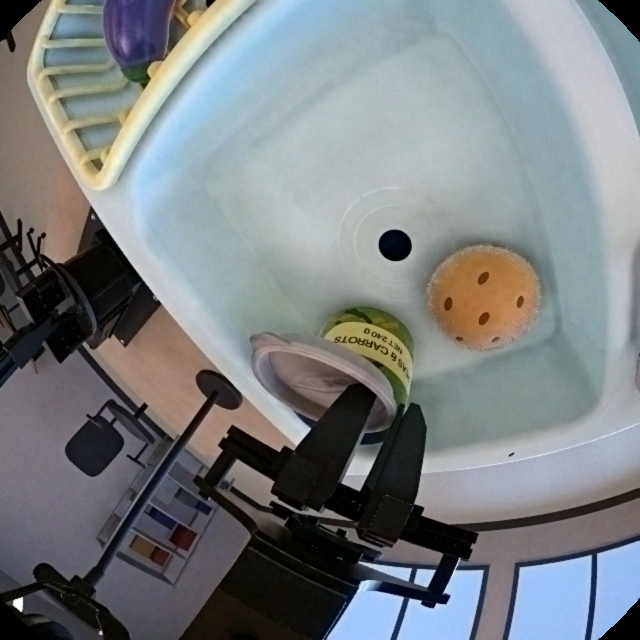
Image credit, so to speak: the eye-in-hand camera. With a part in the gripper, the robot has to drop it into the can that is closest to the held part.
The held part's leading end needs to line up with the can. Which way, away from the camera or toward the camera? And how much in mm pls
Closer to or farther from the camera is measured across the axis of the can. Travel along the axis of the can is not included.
Away, 33.7 mm

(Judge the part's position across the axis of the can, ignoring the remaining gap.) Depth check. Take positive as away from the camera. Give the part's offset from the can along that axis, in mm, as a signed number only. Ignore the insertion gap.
-33.7

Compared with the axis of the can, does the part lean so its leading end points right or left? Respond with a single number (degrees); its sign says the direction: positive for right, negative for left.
2

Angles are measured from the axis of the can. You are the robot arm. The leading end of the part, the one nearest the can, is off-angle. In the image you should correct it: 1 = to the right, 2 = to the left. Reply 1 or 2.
2

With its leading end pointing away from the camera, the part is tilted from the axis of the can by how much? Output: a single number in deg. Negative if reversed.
-13

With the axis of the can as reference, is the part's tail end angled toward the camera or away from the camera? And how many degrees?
Away, 13 degrees
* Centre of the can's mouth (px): (343, 414)
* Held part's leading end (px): (327, 378)
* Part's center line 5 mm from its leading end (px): (323, 388)
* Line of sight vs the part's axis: 64 degrees
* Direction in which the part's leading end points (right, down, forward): [0.38, -0.72, 0.58]
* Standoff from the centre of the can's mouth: 7.3 mm
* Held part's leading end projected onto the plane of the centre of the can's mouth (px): (332, 366)
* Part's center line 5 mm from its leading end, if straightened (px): (323, 387)
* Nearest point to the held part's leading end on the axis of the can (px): (339, 426)
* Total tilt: 13 degrees
